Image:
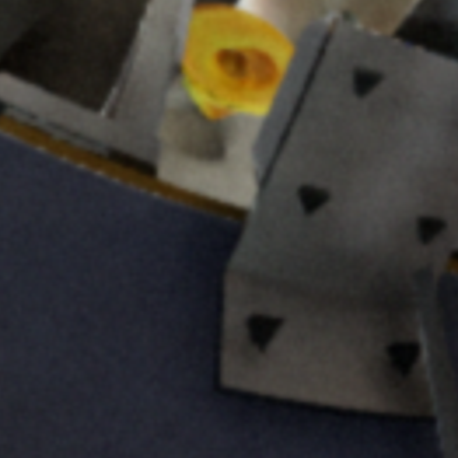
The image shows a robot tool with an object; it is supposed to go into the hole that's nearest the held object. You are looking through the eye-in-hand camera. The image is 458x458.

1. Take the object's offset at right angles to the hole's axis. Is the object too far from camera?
No
